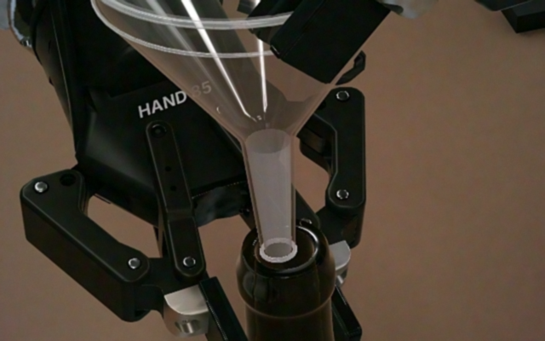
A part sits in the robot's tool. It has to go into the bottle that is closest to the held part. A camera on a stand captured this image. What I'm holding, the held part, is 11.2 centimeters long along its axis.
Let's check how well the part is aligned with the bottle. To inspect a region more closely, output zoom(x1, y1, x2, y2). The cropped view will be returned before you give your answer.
zoom(170, 131, 380, 341)
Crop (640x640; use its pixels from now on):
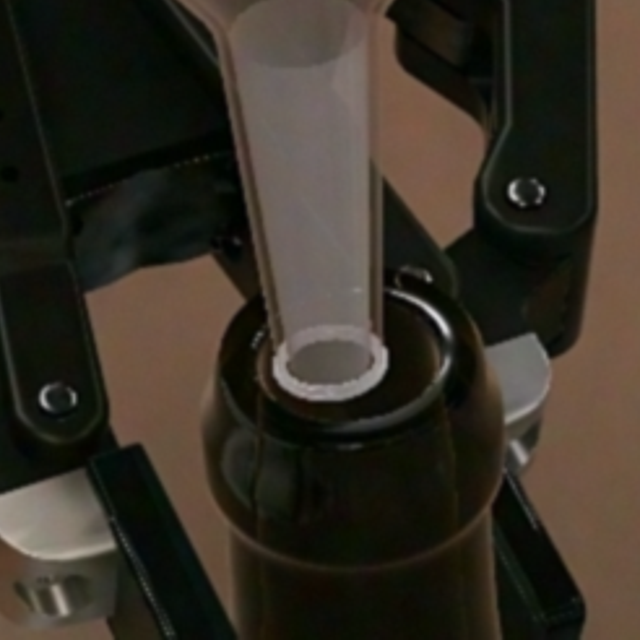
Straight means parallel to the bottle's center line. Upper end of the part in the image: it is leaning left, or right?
left
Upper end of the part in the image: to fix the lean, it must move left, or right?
right
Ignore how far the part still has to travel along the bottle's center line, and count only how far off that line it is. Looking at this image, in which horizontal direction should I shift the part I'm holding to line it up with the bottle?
To the right.
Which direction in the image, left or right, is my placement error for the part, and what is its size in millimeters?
Left, 1.9 mm
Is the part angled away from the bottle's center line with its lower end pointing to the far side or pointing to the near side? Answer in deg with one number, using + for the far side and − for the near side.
-7
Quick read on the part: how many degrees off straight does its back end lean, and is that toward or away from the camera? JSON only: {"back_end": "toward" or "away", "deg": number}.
{"back_end": "away", "deg": 7}
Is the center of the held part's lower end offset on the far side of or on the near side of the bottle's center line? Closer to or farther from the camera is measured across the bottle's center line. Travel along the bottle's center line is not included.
Near side
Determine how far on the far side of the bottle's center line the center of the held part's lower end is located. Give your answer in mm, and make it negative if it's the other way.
-6.5
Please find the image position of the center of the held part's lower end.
(331, 368)
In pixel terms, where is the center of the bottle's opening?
(347, 352)
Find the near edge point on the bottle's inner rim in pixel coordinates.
(351, 418)
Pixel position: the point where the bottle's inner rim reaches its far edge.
(344, 288)
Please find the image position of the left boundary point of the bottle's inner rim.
(253, 357)
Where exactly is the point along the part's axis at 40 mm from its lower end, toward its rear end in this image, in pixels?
(300, 51)
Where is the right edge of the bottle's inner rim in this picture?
(442, 347)
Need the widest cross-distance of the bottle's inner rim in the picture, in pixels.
188 px
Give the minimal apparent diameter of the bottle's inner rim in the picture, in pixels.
130 px
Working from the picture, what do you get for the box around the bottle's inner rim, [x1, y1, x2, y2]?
[254, 288, 441, 418]
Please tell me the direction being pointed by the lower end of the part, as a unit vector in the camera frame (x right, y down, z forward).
[0.08, 0.83, 0.55]
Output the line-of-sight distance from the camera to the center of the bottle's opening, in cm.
53.5 cm
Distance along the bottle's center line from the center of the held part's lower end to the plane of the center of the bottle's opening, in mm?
4.0 mm
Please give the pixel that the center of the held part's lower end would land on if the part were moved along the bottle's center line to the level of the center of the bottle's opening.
(332, 396)
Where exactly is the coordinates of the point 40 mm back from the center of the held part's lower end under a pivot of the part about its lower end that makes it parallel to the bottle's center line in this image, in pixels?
(315, 81)
